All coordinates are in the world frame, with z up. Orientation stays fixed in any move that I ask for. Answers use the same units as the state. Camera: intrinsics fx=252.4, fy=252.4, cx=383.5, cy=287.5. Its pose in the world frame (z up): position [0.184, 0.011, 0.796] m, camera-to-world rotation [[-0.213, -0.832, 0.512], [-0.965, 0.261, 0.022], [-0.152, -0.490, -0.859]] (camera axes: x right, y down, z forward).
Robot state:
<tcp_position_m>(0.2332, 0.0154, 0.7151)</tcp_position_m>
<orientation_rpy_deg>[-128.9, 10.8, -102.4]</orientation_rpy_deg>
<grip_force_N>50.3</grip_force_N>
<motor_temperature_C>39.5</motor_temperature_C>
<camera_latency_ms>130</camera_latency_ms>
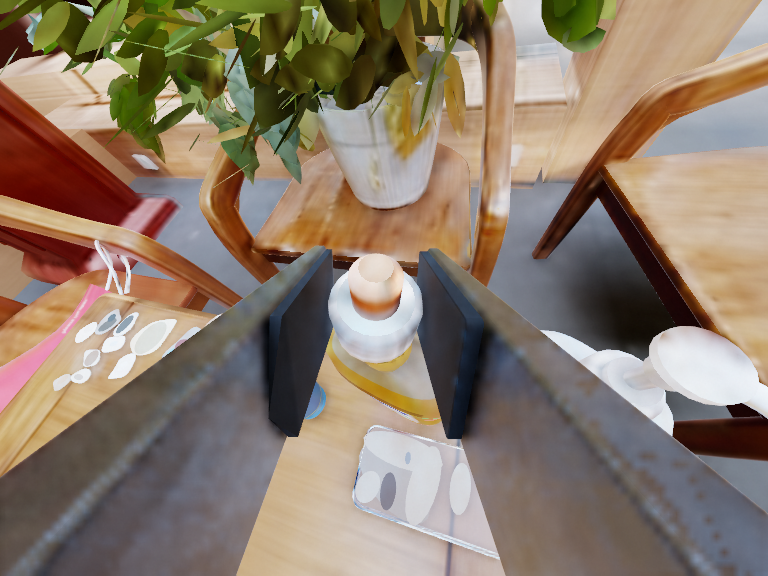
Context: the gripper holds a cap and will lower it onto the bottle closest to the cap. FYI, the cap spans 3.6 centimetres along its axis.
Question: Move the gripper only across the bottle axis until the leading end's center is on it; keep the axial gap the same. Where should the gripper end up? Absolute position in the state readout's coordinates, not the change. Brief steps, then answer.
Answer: Now at (0.2332, 0.0154, 0.7151)
Move by (0.0004, 0.0004, 0.0000)
x: 0.2332 + 0.0004 = 0.2336
y: 0.0154 + 0.0004 = 0.0158
z: 0.7151 + 0.0000 = 0.7151
Answer: (0.2336, 0.0158, 0.7151)
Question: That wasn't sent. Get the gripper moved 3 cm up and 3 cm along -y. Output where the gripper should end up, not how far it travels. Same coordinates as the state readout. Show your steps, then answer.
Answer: Now at (0.2332, 0.0154, 0.7151)
Move by (0.0000, -0.0300, 0.0300)
x: 0.2332 + 0.0000 = 0.2332
y: 0.0154 - 0.0300 = -0.0146
z: 0.7151 + 0.0300 = 0.7451
Answer: (0.2332, -0.0146, 0.7451)
